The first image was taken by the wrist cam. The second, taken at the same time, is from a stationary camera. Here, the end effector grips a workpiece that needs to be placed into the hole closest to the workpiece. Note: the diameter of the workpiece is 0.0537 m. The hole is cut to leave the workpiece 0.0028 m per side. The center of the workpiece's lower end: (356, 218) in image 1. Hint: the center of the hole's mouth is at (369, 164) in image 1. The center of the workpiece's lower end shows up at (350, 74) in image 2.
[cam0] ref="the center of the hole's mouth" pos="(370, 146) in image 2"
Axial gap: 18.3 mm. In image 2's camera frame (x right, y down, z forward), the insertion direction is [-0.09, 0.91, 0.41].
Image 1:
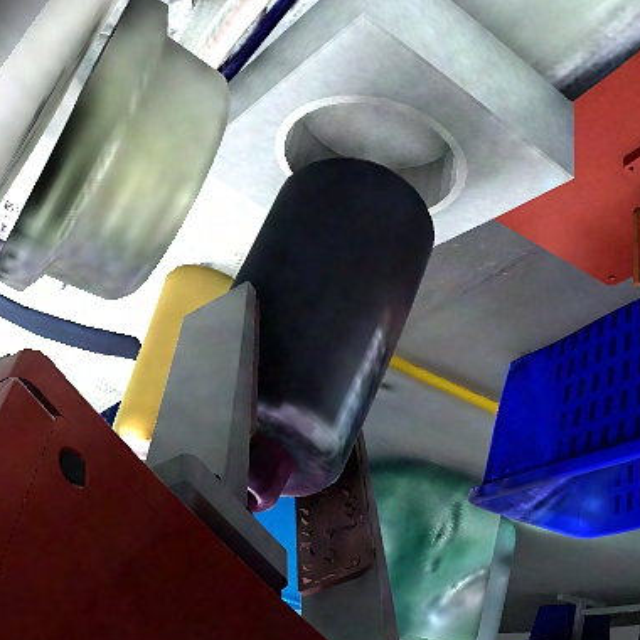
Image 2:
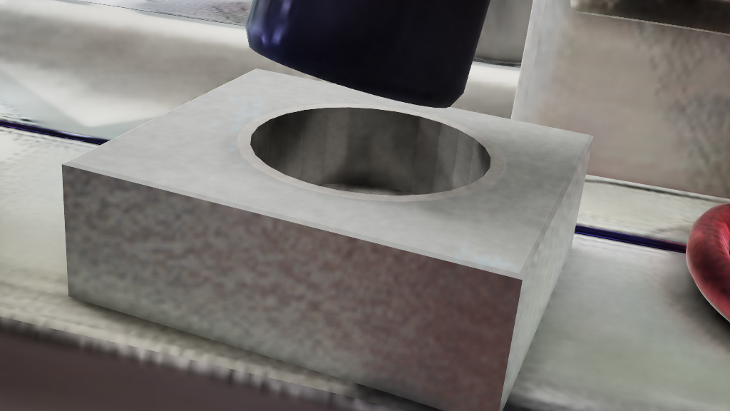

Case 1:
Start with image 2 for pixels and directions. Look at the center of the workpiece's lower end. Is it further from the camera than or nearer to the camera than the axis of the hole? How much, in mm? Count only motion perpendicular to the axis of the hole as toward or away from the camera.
nearer, 1.4 mm
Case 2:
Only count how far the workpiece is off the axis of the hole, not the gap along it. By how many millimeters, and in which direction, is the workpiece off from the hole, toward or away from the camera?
1.4 mm toward the camera
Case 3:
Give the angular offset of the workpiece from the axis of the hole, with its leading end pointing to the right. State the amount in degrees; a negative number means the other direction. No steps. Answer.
-12
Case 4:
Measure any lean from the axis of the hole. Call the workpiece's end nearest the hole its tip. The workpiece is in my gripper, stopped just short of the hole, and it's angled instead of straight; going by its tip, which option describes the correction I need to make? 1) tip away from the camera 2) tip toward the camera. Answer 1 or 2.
1
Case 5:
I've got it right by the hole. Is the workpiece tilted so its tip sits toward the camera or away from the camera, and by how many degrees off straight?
Tip toward the camera, 10°
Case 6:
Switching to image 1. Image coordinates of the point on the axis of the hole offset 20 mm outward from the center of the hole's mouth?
(358, 211)
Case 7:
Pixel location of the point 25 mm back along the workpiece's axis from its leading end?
(335, 269)
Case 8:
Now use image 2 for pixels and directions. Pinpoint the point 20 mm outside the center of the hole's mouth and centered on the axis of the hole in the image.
(378, 68)
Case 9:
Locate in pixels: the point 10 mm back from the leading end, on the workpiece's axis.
(362, 33)
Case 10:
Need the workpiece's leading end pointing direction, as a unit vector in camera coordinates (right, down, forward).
[-0.29, 0.93, 0.24]
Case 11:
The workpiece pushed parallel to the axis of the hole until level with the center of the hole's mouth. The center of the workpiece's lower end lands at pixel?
(344, 145)
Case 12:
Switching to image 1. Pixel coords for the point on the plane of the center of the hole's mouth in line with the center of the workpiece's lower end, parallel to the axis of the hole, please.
(366, 175)
